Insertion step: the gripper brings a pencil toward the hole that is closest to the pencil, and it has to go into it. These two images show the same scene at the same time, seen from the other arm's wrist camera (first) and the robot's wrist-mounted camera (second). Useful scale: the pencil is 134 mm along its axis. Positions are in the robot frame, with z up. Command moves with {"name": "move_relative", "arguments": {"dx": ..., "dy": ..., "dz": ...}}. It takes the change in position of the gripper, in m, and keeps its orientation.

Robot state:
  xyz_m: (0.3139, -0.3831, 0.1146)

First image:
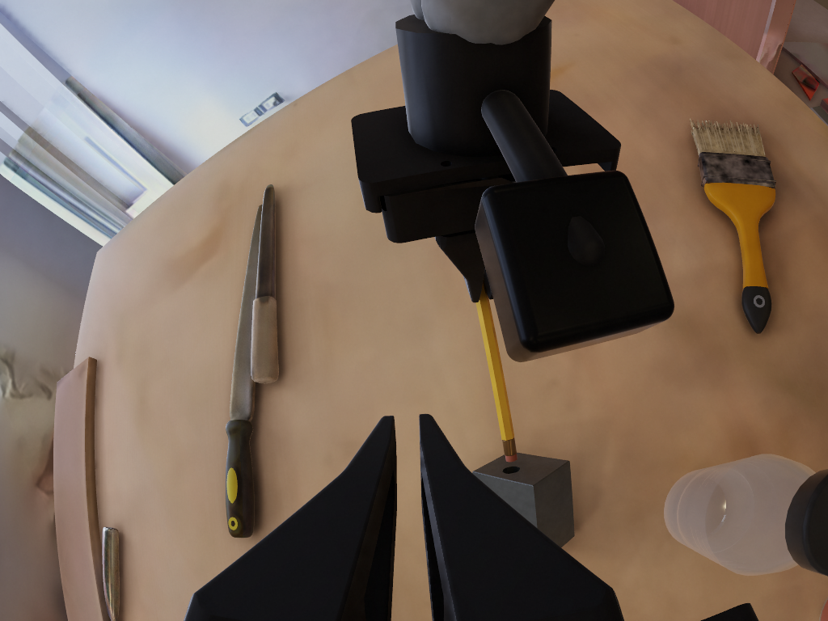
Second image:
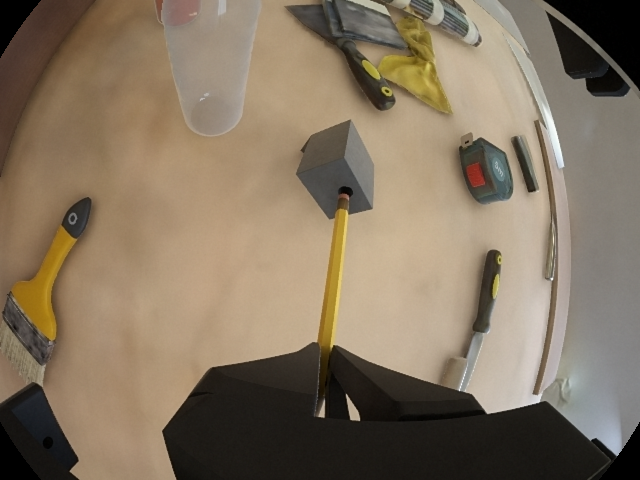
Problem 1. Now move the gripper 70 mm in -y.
{"name": "move_relative", "arguments": {"dx": 0.0000, "dy": -0.0700, "dz": 0.0000}}
